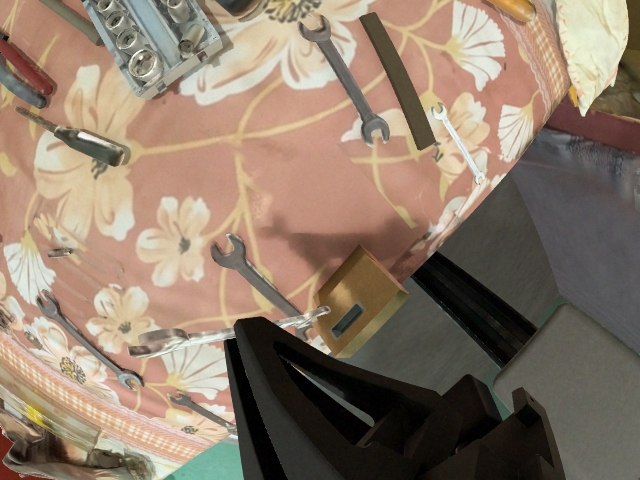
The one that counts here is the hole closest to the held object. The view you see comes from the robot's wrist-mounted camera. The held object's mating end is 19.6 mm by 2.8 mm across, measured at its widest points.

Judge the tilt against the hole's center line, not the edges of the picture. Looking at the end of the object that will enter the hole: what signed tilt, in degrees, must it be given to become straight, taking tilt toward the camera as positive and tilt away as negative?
6°
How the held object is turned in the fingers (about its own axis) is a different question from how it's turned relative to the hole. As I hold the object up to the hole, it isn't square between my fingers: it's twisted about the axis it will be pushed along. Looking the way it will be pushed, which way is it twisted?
Clockwise
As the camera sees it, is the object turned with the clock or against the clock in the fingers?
with
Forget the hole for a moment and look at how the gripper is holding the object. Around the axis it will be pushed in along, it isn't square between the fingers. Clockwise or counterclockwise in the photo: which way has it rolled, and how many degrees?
clockwise, 16 degrees
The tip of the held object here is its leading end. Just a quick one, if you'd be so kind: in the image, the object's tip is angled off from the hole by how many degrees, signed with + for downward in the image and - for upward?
-14°
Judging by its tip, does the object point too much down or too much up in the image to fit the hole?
up
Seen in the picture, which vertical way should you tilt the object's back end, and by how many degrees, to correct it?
Up, 14°
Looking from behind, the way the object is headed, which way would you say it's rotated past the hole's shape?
Clockwise.
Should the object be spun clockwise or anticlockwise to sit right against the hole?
anticlockwise
